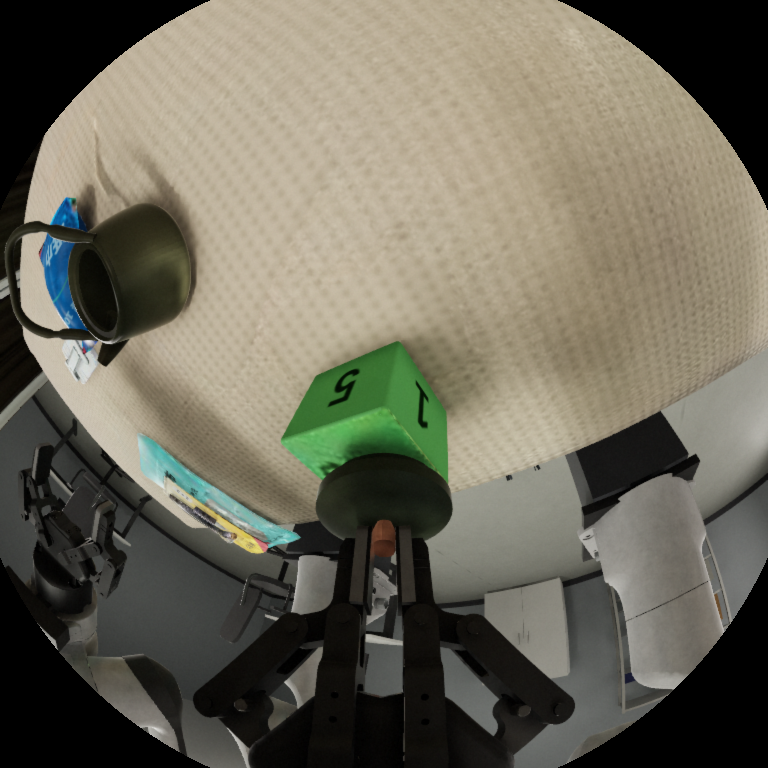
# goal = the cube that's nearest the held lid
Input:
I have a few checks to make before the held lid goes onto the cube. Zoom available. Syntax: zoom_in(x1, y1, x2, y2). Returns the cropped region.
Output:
zoom_in(230, 360, 590, 720)
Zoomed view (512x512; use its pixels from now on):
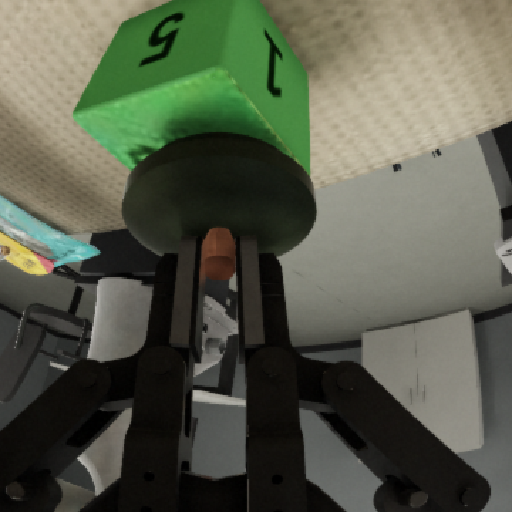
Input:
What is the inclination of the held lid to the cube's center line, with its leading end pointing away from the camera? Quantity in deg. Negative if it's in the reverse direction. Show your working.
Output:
Leading end at (219,189)
30 mm back along its center line: (218,260)
If it were straight, that would be at (206,264)
The difference has a component of 5.1 px toward the camera
At about 1.16 px/mm, that's 5.1 / 1.16 = 4.4 mm
Its back end leans asin(4.4 / 30) = 8° that way, so its leading end points away from the camera
So: 8
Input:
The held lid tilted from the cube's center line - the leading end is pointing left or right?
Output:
Left
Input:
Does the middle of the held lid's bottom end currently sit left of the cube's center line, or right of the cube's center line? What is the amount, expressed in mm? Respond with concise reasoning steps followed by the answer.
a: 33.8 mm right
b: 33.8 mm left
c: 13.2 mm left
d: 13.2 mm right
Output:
Leading end at (219,189), cube at (190,153)
Gap along the axis ≈ 12.2 mm
Pushed straight on, it lands at (224,162)
Its miss has a component of 35.0 px right
Scale that way ≈ 2.66 px/mm
Offset = 35.0 / 2.66 = 13.2 mm
So: d
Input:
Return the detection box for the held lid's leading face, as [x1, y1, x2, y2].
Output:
[142, 132, 297, 232]
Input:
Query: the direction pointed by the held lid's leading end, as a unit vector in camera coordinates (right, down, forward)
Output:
[0.02, -0.48, 0.88]
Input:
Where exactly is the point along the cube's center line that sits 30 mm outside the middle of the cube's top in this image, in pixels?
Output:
(173,222)
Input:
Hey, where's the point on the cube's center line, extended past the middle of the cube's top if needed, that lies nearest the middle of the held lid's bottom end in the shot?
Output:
(183,179)
